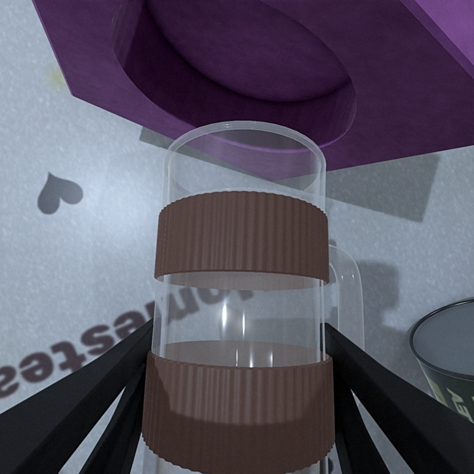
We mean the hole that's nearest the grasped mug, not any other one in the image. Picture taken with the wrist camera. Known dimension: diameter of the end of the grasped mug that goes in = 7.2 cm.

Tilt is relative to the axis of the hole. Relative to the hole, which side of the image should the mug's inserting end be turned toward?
Right

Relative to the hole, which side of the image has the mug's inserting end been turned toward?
Left

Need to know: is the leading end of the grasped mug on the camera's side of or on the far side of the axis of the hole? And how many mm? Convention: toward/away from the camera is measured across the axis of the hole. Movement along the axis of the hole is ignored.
Far side, 32.2 mm

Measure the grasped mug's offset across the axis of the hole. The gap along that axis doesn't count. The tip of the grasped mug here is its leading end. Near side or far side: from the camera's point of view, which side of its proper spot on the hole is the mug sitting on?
Far side

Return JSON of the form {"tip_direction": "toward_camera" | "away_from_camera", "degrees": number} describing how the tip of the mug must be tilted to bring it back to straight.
{"tip_direction": "toward_camera", "degrees": 16}

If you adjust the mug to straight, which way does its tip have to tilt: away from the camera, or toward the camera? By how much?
Toward the camera, 16 degrees
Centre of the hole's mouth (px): (234, 102)
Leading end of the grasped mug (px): (243, 174)
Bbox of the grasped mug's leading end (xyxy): [163, 119, 325, 205]
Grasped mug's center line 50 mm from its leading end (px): (241, 283)
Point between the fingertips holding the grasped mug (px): (239, 331)
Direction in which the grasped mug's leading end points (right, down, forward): [0.03, -0.96, 0.27]
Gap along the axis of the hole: 13.9 mm
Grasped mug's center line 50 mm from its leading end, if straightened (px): (213, 278)
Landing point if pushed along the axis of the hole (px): (252, 145)
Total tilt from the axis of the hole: 21 degrees
